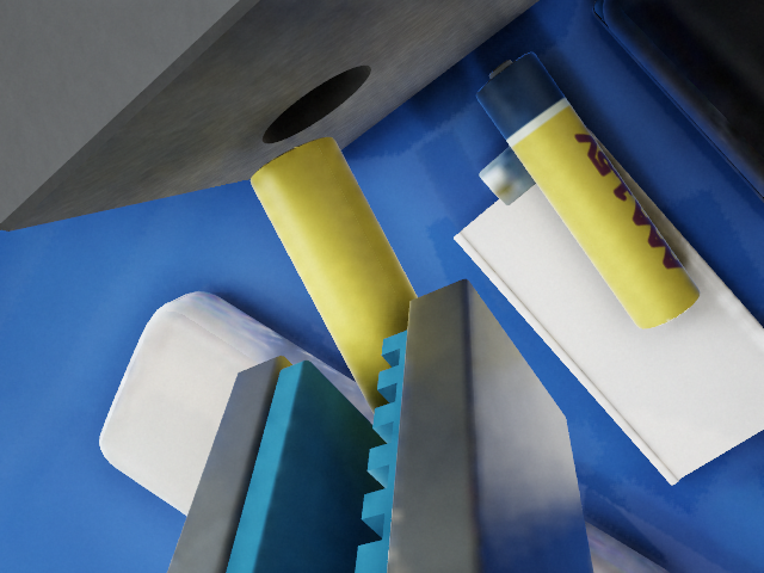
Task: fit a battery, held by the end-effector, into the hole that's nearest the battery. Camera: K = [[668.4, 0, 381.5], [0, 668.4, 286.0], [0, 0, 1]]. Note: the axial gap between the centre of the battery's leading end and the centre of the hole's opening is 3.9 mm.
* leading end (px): (290, 157)
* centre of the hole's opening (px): (317, 105)
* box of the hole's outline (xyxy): [262, 65, 370, 143]
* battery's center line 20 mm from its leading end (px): (377, 320)
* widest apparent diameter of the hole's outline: 131 px
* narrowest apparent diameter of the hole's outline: 29 px
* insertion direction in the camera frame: [-0.56, -0.83, -0.06]
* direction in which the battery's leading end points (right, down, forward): [-0.47, -0.88, -0.04]
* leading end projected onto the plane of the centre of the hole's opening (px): (270, 127)

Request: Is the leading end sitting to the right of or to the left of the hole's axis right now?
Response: left

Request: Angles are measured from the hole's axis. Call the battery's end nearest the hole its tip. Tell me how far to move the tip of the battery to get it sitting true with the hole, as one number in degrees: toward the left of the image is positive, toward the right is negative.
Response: 6°

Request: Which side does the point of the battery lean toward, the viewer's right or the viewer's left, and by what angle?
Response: The viewer's right, 6°

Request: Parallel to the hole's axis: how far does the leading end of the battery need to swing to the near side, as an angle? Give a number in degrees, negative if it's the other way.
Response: 1

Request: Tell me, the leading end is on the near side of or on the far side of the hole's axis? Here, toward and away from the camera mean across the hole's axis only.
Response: near side

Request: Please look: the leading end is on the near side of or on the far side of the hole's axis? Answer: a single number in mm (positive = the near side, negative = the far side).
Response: 4.2
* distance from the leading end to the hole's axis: 7.0 mm
